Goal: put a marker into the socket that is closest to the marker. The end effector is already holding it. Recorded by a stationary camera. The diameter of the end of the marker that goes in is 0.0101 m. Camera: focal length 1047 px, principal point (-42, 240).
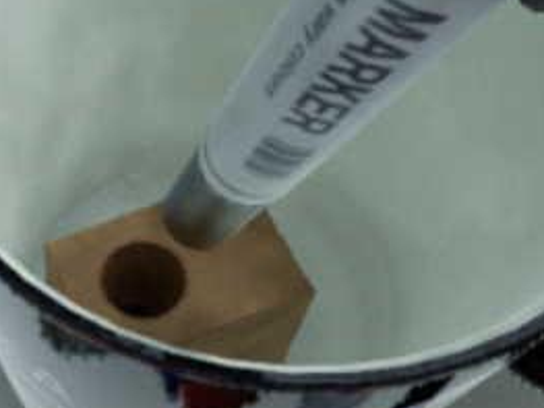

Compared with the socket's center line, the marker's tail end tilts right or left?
right

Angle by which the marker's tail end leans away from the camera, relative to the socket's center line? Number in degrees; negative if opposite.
-17

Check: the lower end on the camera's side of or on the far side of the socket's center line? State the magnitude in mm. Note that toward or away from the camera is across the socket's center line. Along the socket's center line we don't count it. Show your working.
Lower end at (199, 213), socket at (143, 279)
Gap along the axis ≈ 28.9 mm
Pushed straight in, it lands at (179, 306)
Its miss has a component of 20.1 px towards the camera
Scale that way ≈ 5.68 px/mm
Offset = 20.1 / 5.68 = 3.5 mm
Answer: 3.5 mm to the camera's side
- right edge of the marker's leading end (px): (237, 221)
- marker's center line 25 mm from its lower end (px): (241, 164)
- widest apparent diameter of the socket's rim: 85 px
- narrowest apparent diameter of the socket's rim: 75 px
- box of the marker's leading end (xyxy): [160, 176, 238, 251]
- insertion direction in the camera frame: [0.09, 0.48, 0.87]
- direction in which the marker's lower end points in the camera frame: [0.04, 0.19, 0.98]
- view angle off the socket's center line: 27°
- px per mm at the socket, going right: 6.4
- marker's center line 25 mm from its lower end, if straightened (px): (224, 101)
